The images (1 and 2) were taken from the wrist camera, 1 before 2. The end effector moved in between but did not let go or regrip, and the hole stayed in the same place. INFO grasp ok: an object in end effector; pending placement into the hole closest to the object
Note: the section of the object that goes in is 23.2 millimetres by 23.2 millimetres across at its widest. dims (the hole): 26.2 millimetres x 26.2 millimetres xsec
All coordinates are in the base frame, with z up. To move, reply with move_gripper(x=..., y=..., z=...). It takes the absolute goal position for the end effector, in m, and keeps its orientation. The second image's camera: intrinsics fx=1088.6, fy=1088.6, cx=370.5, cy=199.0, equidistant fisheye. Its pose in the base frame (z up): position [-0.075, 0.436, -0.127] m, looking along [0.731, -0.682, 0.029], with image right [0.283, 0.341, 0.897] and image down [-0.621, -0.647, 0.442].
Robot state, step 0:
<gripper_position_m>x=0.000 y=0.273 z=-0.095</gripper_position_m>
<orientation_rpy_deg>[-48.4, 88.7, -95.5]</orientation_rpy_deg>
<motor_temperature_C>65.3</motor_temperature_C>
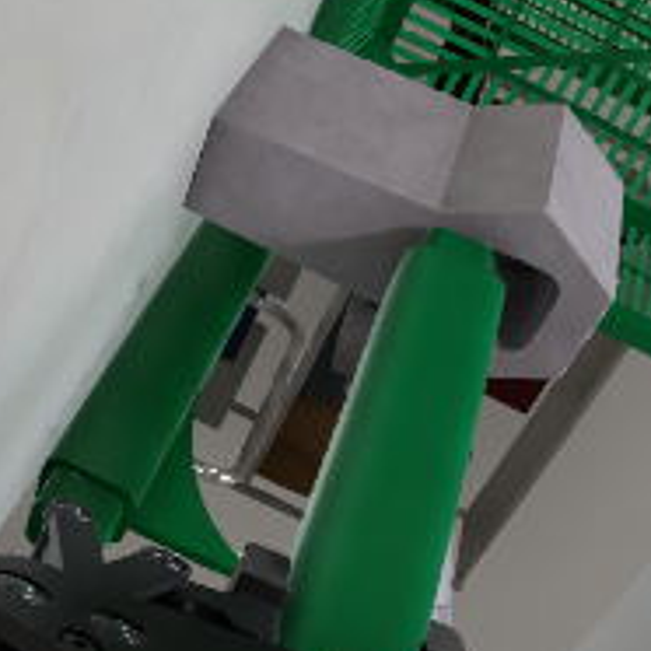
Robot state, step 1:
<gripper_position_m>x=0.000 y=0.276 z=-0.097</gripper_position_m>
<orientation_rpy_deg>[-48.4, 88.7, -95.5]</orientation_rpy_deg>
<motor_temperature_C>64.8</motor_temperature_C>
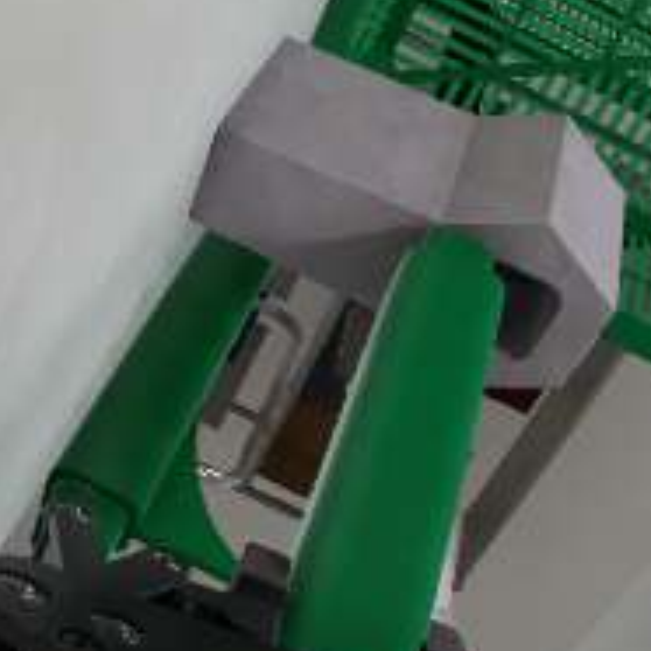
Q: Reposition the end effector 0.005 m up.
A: move_gripper(x=0.000, y=0.276, z=-0.092)
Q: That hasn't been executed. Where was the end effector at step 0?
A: x=0.000 y=0.273 z=-0.095
